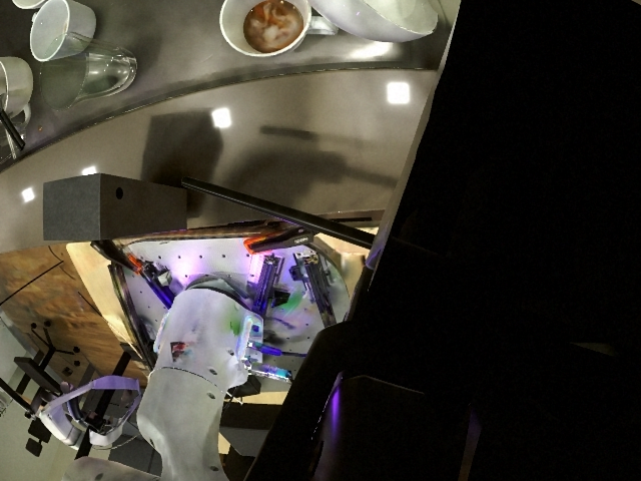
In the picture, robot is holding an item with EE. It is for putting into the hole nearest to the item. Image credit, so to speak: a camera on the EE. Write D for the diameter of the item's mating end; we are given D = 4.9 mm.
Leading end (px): (183, 180)
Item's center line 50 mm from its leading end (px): (287, 213)
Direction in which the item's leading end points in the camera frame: [-0.94, -0.32, 0.13]
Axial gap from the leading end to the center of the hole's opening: 31.6 mm
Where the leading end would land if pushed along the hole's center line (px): (127, 185)
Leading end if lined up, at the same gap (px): (177, 188)
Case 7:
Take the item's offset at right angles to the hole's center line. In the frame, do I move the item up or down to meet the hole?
down
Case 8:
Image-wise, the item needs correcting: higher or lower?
Lower
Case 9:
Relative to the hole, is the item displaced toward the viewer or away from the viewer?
Away from the viewer
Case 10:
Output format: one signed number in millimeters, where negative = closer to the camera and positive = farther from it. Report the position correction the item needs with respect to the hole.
-6.7
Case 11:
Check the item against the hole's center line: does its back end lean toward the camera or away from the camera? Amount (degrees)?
Toward, 13°
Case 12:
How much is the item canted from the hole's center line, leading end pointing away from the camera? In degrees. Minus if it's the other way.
13
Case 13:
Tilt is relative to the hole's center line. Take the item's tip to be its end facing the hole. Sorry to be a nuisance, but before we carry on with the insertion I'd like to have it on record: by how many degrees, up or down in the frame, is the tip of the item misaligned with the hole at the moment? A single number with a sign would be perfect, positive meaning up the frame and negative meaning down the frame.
+16°
